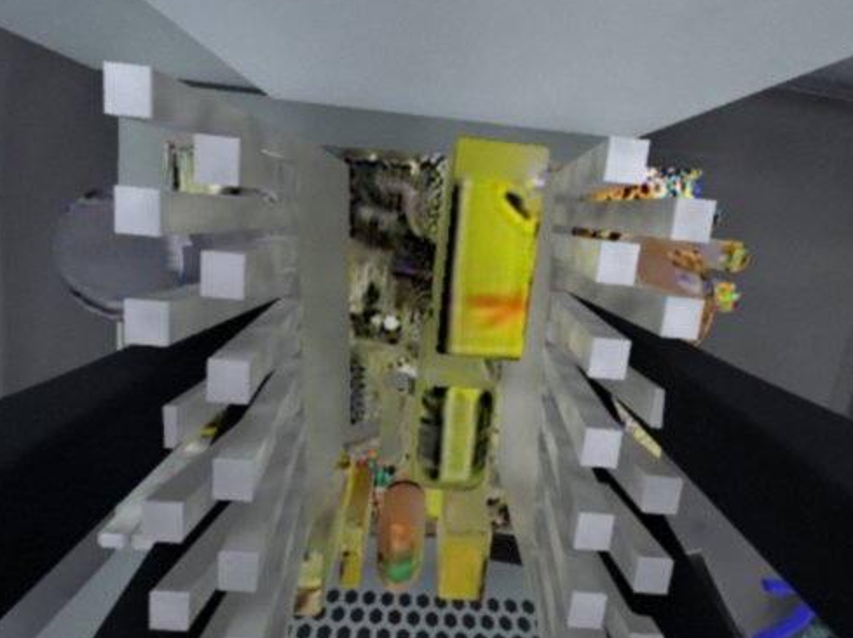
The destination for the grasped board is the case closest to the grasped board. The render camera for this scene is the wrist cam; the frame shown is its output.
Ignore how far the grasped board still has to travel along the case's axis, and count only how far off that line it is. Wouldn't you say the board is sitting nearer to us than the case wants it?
Yes

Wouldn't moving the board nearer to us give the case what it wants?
No

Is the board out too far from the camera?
No

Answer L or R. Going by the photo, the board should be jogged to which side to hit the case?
L

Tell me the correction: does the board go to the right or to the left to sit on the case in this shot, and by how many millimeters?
To the left, 18.1 millimeters

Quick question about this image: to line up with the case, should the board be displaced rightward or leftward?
It should be displaced leftward.

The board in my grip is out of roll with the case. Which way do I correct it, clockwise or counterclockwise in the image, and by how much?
Clockwise, by 3°.

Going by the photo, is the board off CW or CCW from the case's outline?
It's off 3° CCW.
